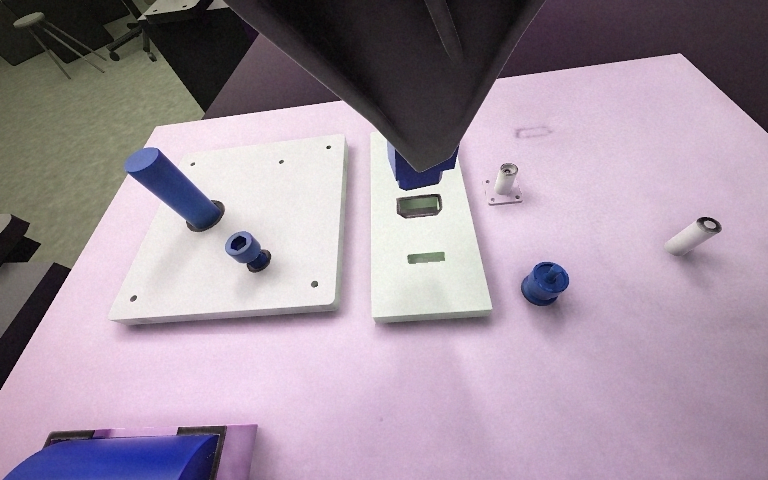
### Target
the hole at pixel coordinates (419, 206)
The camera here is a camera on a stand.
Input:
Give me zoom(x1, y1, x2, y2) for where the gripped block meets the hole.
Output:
zoom(340, 120, 490, 270)
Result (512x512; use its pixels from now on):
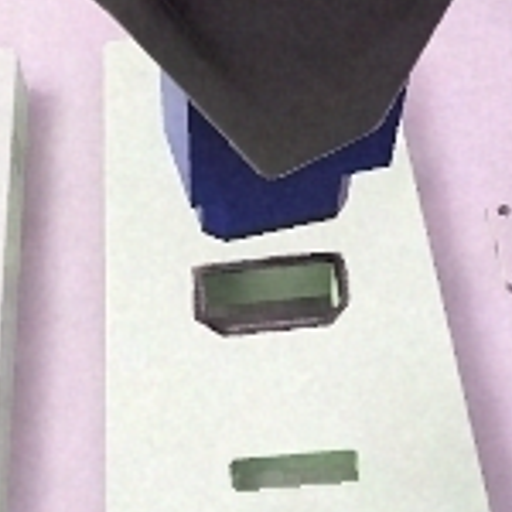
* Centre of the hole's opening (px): (270, 293)
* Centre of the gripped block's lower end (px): (270, 204)
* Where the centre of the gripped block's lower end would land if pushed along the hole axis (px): (276, 370)
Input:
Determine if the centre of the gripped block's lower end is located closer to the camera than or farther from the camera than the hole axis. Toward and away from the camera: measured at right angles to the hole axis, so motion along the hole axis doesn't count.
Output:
Closer
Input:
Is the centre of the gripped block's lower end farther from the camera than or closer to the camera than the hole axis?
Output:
Closer
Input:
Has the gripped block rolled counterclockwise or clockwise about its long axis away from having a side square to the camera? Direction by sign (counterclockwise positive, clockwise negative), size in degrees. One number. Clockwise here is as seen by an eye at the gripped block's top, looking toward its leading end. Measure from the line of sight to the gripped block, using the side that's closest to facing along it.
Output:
20
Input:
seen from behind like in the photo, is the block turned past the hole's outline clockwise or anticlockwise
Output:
anticlockwise
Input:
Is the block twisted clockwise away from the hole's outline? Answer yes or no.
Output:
No
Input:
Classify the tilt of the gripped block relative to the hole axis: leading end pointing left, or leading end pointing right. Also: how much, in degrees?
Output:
Left, 4 deg
